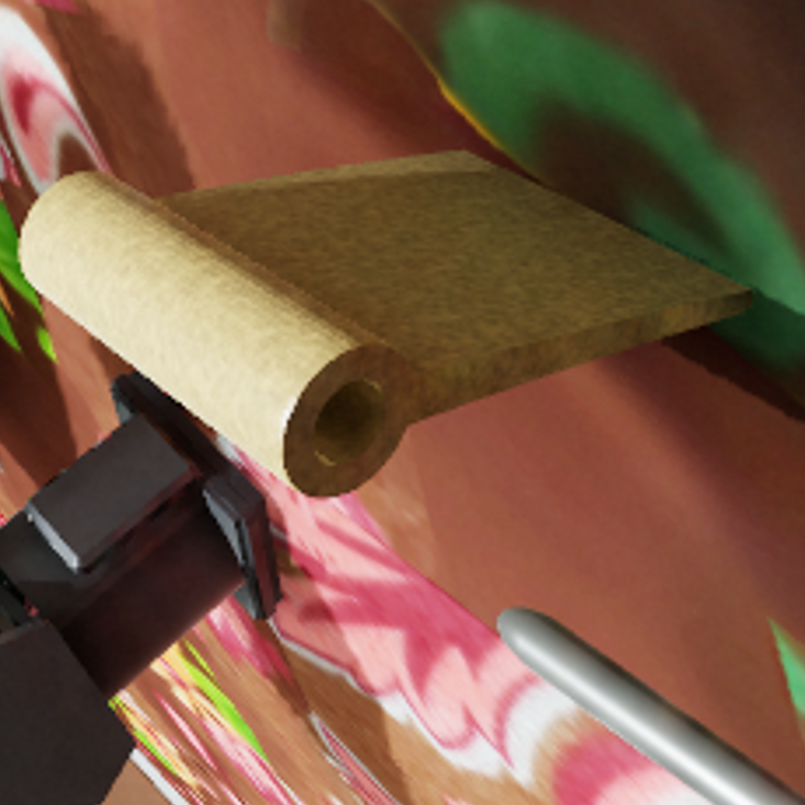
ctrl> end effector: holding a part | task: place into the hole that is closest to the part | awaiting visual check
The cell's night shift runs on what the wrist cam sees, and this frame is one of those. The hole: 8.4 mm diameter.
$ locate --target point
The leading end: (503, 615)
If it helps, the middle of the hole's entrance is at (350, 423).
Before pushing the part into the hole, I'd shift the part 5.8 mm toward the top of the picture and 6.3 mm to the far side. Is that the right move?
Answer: No. That move goes the wrong way. Shift the part 5.8 mm toward the top of the picture and 6.3 mm to the near side. Then guide it straight in.
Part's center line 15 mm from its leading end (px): (634, 711)
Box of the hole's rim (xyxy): [312, 378, 386, 466]
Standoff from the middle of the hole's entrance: 21.0 mm
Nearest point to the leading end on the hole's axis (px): (510, 533)
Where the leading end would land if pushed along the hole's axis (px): (349, 502)
